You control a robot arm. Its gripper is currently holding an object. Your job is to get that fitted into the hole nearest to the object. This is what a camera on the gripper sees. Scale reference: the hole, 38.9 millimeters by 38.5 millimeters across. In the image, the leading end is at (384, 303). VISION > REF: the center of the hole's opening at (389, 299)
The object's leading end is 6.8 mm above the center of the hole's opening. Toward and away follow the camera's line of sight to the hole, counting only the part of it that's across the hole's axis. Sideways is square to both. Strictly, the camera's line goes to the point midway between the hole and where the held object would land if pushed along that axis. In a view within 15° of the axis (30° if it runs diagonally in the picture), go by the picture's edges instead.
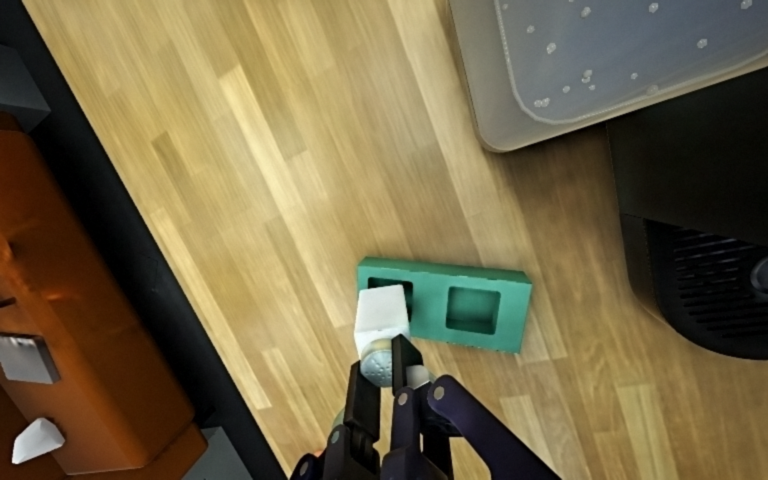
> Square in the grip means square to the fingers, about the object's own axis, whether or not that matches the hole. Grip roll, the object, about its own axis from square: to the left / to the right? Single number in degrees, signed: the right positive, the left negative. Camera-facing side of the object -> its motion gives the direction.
31
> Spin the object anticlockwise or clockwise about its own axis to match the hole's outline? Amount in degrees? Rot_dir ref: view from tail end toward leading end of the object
9° clockwise
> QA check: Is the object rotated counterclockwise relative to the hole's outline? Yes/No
Yes
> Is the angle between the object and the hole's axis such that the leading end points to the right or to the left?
left
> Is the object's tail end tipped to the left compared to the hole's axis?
no
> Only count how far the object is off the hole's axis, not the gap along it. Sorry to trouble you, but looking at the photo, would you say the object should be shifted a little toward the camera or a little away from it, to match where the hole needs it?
toward
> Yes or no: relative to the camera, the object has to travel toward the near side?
Yes
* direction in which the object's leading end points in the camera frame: [-0.01, -0.37, 0.93]
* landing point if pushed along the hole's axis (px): (385, 300)
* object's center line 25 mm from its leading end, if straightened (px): (376, 320)
